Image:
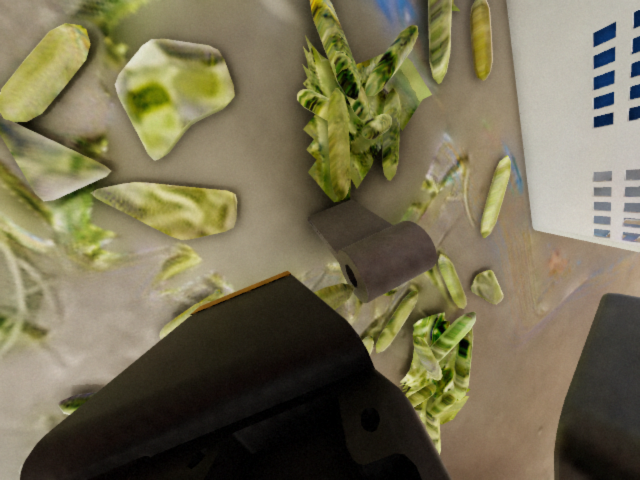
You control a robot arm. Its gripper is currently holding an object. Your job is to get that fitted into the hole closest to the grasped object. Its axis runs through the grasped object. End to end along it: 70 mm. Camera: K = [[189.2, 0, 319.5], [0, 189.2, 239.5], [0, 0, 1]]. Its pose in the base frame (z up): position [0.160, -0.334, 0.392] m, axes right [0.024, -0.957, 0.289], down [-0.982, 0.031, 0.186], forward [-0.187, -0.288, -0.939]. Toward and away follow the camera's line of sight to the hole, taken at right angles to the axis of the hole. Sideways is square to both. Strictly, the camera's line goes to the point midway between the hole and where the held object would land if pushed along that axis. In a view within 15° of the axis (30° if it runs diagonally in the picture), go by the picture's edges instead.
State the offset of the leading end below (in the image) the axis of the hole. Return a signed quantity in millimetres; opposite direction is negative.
5

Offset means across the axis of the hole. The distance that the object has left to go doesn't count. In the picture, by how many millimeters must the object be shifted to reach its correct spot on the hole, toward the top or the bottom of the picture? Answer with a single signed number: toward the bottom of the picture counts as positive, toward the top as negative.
-5 mm

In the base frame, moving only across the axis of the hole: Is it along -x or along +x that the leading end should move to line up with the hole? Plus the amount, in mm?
4 mm +x

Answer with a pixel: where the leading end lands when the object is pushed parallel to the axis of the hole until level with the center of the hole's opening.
(355, 285)

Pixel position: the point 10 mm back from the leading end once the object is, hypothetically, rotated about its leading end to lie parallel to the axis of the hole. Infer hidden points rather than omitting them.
(337, 295)

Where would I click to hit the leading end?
(353, 286)

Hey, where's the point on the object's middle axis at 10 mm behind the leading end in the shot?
(336, 294)

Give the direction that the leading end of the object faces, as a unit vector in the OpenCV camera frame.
[0.91, -0.40, 0.12]

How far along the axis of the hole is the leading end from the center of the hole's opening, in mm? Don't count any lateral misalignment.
1 mm

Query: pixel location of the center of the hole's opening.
(351, 276)

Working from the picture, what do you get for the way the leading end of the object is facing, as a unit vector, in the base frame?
[0.39, -0.92, 0.08]

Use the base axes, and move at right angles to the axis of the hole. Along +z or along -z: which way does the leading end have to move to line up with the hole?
-z

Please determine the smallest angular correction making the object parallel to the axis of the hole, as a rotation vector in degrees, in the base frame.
[4, 2, -2]
